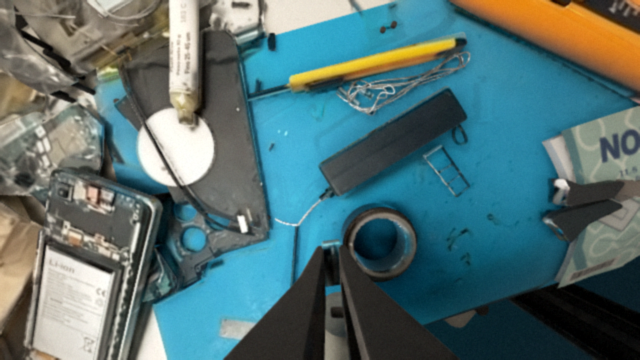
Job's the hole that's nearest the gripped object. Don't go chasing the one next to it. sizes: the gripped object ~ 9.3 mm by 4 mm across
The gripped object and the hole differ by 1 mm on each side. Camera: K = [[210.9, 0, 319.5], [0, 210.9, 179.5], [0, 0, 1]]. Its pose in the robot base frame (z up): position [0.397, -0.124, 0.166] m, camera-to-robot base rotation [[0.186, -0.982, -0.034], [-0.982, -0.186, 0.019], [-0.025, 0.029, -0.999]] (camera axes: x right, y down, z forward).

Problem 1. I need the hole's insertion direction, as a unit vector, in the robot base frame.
[-0.91, -0.16, -0.37]
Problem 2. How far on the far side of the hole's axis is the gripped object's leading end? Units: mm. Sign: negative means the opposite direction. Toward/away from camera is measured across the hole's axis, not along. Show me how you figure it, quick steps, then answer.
Leading end at (333, 283), hole at (341, 312)
Gap along the axis ≈ 13.3 mm
Pushed straight in, it lands at (332, 300)
Its miss has a component of 11.0 px to the far side
Scale that way ≈ 1.68 px/mm
Offset = 11.0 / 1.68 = 6.5 mm
Final answer: 6.5
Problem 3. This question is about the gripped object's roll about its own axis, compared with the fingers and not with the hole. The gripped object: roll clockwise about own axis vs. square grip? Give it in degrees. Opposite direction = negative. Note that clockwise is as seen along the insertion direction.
-7
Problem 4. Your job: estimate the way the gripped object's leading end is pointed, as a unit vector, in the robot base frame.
[-0.89, -0.22, -0.39]
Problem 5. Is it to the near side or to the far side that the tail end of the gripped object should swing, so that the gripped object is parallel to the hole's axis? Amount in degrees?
far side, 1 degree
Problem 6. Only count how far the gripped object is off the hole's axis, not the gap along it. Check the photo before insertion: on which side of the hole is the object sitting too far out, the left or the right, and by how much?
The left, 5.4 mm
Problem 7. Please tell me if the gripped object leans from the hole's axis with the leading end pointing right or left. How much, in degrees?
right, 4 degrees
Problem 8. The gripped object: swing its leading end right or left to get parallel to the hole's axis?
left
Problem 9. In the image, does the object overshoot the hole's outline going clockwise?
No.
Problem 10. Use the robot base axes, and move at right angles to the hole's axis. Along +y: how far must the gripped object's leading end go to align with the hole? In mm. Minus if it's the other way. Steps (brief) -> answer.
Move right ≈ 5.4 mm, along [0.14, -0.99, 0.09]
Move to the far side ≈ -6.5 mm, along [0.38, -0.03, -0.92]
y: 5.4 × -0.99 + -6.5 × -0.03 = -5.2 mm
Final answer: -5.2
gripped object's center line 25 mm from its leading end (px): (331, 248)
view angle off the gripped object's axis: 39 degrees
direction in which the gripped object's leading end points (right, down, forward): [0.06, 0.91, 0.41]
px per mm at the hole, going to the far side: 1.8
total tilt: 4 degrees
